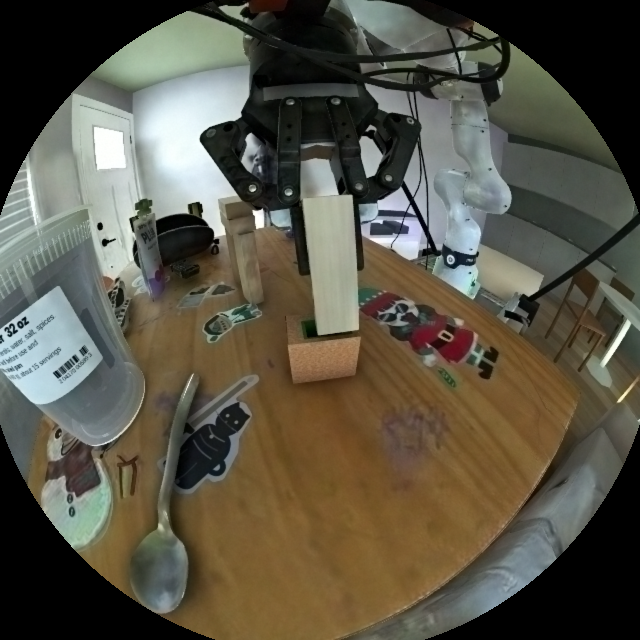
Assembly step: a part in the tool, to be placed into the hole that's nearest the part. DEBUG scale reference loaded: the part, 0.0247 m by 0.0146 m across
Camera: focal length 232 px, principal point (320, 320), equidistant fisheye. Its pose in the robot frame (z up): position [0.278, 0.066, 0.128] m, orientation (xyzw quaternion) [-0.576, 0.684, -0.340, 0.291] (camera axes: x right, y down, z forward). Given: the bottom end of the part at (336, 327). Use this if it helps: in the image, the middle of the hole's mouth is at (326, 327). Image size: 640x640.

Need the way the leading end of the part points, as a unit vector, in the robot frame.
[-0.18, -0.06, -0.98]
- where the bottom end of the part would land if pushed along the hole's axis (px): (336, 332)
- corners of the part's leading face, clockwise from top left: (315, 324), (353, 319), (359, 330), (317, 336)
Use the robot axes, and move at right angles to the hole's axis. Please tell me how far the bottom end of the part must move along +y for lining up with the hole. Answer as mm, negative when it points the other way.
5.3
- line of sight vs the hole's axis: 51°
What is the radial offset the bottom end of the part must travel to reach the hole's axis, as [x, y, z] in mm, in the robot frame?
[6.0, 5.3, 0.0]
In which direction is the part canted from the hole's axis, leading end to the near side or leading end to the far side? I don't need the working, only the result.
near side
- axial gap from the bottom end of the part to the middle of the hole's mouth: 4.0 mm
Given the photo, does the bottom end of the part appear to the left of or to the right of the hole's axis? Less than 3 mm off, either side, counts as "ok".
right
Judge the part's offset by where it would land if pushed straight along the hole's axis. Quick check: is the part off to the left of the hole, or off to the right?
It's off to the right.
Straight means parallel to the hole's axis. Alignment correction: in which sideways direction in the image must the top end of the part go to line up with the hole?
Right
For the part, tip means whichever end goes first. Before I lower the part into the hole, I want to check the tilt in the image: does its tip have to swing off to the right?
No
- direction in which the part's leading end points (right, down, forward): [0.10, 0.89, 0.45]
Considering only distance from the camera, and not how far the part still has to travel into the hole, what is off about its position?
It is too close to the camera
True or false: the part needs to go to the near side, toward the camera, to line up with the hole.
False
